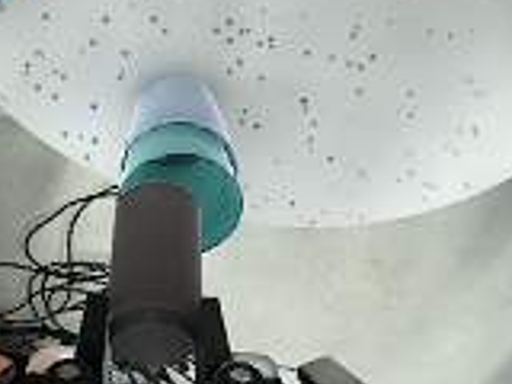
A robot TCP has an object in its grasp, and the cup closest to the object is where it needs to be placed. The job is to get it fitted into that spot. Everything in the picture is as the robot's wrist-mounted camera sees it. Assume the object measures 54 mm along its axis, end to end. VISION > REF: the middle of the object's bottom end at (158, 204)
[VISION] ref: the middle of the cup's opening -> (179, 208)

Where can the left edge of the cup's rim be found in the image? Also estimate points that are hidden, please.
(119, 210)

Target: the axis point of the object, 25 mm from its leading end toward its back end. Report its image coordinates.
(156, 264)

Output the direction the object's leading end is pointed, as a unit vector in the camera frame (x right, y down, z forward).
[0.05, -0.78, 0.63]

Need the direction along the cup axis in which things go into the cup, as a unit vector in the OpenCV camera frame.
[0.02, -0.62, 0.79]

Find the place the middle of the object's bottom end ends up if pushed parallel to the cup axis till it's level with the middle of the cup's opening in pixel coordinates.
(157, 163)

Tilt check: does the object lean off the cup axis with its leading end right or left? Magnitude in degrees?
2° right

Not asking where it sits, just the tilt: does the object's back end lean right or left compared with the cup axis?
Left

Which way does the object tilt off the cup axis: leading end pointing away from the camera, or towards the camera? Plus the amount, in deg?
13° towards

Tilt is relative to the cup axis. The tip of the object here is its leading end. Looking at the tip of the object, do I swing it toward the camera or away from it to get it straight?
Away

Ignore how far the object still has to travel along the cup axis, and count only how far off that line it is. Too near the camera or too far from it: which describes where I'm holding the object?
Too near the camera.

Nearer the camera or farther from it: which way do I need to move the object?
Farther from it.
